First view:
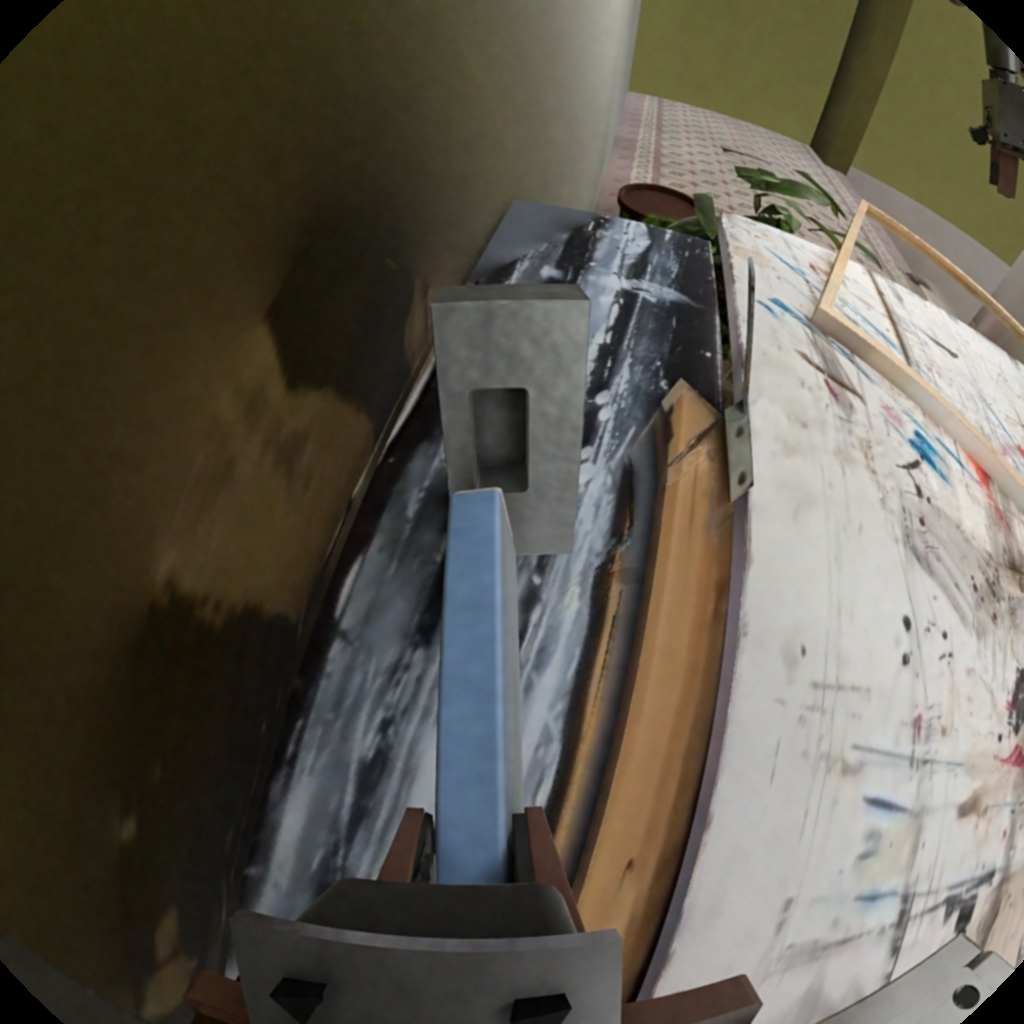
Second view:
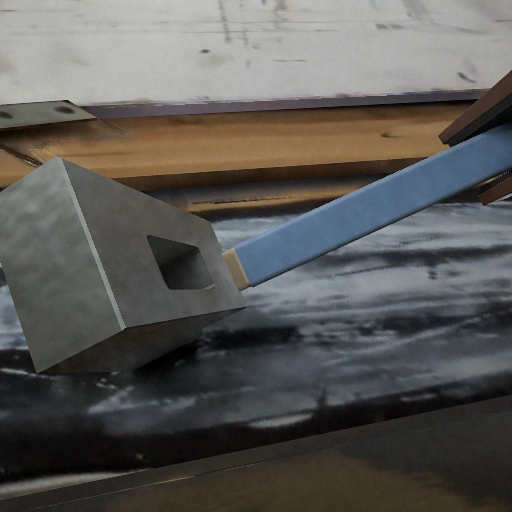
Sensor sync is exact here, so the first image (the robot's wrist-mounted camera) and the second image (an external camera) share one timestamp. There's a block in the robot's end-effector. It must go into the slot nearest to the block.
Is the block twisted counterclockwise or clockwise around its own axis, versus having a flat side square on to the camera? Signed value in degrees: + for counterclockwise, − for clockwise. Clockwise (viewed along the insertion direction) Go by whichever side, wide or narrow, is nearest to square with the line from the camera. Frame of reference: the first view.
11

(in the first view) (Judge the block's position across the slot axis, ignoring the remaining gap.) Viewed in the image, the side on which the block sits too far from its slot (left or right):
Left

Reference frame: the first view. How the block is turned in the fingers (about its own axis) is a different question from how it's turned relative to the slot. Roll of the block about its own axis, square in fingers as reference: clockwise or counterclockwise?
Counterclockwise

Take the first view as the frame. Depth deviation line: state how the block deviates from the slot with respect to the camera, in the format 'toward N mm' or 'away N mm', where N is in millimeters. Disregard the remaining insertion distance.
away 24 mm

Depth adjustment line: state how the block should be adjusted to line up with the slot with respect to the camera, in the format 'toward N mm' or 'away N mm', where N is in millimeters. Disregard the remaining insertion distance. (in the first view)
toward 24 mm

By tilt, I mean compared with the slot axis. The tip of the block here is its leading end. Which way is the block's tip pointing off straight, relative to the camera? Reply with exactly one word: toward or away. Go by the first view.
toward

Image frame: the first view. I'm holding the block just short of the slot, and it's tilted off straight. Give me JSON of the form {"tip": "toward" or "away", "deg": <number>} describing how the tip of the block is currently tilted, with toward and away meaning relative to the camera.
{"tip": "toward", "deg": 13}

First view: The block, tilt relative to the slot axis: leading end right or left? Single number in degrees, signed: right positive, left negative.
-1

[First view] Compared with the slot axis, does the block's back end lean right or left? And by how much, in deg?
Right, 1 degree

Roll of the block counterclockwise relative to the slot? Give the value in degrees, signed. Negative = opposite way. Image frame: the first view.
7

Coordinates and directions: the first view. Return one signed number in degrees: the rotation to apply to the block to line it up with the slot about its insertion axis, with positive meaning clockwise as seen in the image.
7
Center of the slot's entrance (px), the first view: (500, 443)
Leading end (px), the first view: (485, 515)
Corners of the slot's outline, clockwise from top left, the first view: (468, 389), (529, 387), (528, 492), (475, 493)
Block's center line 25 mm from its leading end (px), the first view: (484, 578)
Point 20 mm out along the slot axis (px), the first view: (500, 478)
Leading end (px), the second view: (232, 273)
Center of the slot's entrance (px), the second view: (185, 265)
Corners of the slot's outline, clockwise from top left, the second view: (144, 233), (198, 246), (216, 289), (167, 289)
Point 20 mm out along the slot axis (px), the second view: (234, 239)
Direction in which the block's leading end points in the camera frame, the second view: [-0.91, 0.41, -0.03]
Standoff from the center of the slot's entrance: 8 mm
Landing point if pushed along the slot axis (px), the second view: (216, 281)
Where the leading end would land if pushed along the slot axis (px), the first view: (485, 502)

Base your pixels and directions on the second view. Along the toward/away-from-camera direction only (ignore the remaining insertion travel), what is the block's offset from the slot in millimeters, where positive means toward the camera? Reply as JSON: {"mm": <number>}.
{"mm": -22}

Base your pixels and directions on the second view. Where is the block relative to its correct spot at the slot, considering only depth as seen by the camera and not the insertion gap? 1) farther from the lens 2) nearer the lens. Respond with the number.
1
